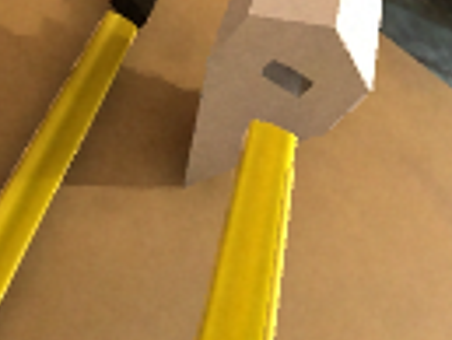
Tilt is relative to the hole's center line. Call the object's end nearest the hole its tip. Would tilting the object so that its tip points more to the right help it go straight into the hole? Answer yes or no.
yes
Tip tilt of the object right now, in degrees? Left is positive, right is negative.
+2°
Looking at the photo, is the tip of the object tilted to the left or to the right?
To the left.
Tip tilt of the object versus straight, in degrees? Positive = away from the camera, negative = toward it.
+8°
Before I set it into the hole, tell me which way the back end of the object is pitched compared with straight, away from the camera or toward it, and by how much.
Toward the camera by 8°
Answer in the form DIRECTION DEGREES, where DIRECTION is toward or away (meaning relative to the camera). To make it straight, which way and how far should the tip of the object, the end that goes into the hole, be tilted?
toward 8
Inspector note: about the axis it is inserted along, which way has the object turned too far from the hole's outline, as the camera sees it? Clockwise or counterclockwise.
counterclockwise
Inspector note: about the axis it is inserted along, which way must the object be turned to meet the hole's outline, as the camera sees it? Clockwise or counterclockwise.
clockwise
